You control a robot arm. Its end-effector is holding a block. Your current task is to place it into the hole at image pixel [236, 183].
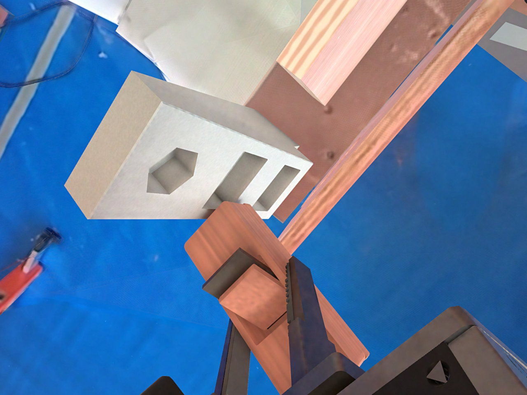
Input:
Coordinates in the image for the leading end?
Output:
[217, 224]
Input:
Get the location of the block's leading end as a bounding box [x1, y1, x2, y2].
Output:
[182, 198, 250, 245]
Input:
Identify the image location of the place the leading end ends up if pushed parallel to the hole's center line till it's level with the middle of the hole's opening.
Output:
[213, 219]
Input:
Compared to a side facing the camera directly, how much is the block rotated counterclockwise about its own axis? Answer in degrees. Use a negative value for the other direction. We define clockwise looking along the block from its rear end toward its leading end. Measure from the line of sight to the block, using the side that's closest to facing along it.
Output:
+26
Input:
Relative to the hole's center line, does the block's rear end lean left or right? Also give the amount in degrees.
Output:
5° left
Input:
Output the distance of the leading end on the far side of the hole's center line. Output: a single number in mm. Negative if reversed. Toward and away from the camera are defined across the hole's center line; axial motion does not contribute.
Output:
+15
